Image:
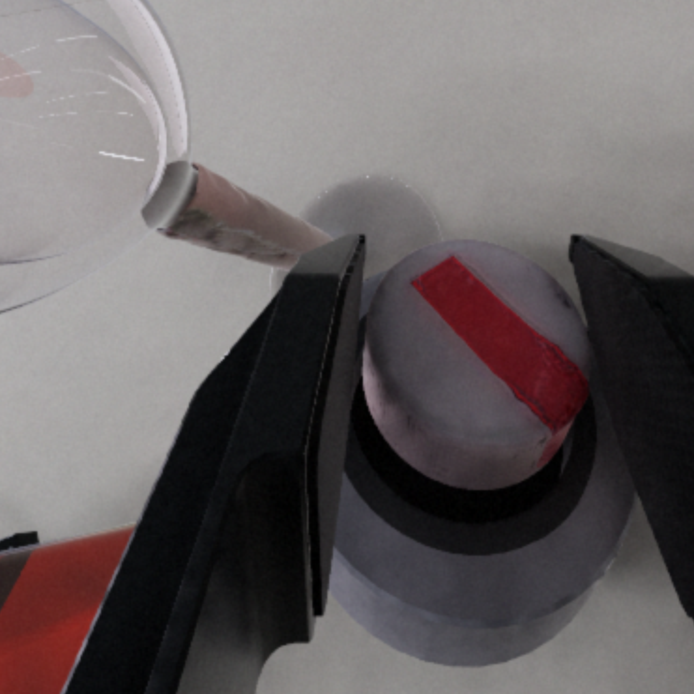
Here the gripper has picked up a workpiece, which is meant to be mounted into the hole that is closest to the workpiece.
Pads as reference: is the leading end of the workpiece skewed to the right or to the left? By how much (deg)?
left, 3 deg
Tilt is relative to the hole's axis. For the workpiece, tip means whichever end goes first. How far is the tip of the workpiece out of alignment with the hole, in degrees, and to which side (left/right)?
2 degrees, left
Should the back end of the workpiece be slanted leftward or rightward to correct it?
It should be slanted leftward.
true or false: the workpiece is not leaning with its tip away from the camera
false
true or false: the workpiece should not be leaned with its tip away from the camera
true
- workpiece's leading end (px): [467, 367]
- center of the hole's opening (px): [461, 390]
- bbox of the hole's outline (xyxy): [350, 297, 574, 522]
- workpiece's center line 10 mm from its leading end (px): [474, 337]
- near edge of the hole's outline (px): [436, 518]
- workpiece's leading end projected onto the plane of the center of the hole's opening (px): [464, 381]
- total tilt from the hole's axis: 4 deg
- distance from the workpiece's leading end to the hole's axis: 1.8 mm
